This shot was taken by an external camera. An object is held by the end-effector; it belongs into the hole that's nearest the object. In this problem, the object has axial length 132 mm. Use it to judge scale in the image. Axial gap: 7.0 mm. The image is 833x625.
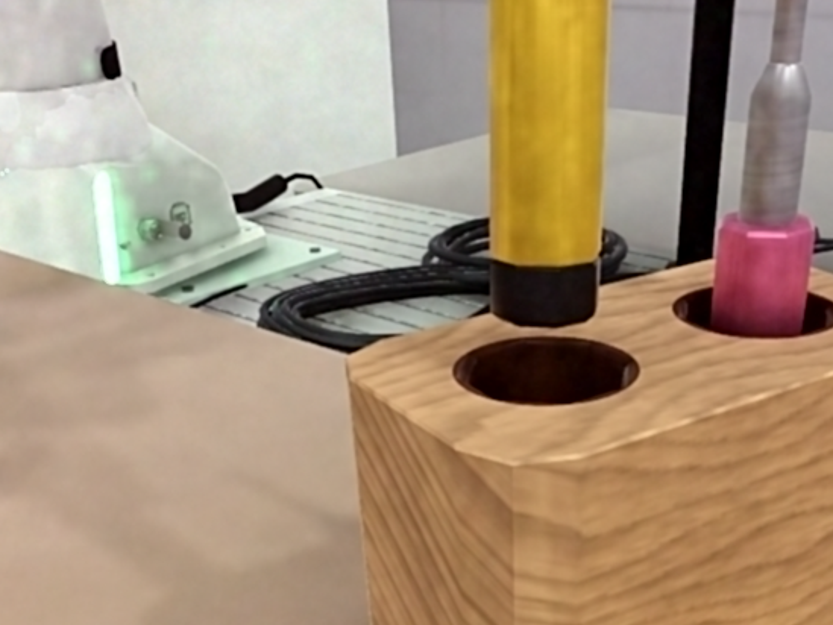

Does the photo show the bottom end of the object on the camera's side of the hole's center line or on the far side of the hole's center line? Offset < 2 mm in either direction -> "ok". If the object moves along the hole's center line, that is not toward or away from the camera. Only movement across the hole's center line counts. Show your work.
Leading end at (544, 316), hole at (545, 368)
Gap along the axis ≈ 7.0 mm
Pushed straight in, it lands at (544, 369)
Its miss has a component of 0.3 px towards the camera
Scale that way ≈ 2.87 px/mm
Offset = 0.3 / 2.87 = 0.1 mm
Answer: ok
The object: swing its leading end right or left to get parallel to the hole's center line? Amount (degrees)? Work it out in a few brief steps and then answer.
Leading end at (544, 316)
30 mm back along its center line: (549, 54)
If it were straight, that would be at (546, 56)
The difference has a component of 3.5 px right
At about 8.86 px/mm, that's 3.5 / 8.86 = 0.4 mm
Its top leans asin(0.4 / 30) = 1° that way, so its leading end points left
Answer: right, 1°
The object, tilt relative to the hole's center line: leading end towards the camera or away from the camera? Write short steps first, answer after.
Leading end at (544, 316)
30 mm back along its center line: (549, 54)
If it were straight, that would be at (546, 56)
The difference has a component of 2.9 px away from the camera
At about 1.18 px/mm, that's 2.9 / 1.18 = 2.5 mm
Its top leans asin(2.5 / 30) = 5° that way, so its leading end points towards the camera
Answer: towards
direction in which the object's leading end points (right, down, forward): [0.01, 0.88, 0.47]
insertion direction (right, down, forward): [0.03, 0.84, 0.54]
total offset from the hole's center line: 0.2 mm
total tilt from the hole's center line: 5°
